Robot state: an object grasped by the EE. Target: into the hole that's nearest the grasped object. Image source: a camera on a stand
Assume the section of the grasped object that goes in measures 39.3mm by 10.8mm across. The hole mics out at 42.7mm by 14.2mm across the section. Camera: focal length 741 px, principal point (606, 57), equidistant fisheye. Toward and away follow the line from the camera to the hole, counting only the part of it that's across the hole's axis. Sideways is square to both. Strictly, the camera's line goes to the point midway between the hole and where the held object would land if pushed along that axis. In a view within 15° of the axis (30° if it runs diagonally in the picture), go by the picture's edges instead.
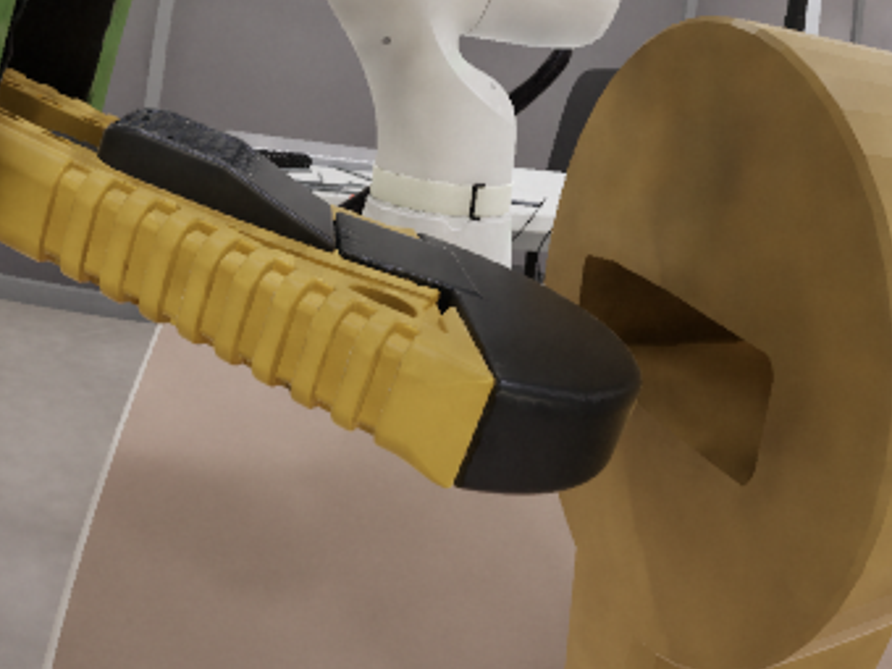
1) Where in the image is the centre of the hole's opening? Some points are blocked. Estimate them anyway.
(651, 348)

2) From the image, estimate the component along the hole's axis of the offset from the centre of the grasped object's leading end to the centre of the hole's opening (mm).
7 mm

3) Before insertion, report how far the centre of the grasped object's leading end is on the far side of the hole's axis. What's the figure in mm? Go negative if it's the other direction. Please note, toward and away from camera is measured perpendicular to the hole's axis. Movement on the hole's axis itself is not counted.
-3

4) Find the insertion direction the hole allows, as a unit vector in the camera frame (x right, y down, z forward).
[0.91, 0.15, 0.39]

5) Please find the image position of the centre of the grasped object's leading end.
(607, 377)

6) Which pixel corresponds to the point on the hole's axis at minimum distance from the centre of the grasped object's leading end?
(595, 349)

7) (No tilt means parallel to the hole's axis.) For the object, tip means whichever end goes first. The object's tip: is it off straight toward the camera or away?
Away, by 5°.

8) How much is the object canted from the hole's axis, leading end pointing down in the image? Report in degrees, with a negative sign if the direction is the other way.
13

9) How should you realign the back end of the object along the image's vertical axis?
Tilt it down

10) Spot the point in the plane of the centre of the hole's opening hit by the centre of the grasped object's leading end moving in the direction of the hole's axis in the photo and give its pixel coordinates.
(664, 375)

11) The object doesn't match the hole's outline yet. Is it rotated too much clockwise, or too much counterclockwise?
It's rotated too much clockwise.

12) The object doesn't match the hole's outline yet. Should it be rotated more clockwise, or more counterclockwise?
It should be rotated more counterclockwise.

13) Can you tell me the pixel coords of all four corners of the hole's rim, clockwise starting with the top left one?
(586, 245), (778, 348), (749, 496), (573, 346)

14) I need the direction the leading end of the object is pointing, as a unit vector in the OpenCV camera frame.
[0.85, 0.38, 0.36]

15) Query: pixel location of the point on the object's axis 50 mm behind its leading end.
(102, 212)

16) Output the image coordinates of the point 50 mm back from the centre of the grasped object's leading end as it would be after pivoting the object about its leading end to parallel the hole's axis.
(86, 340)
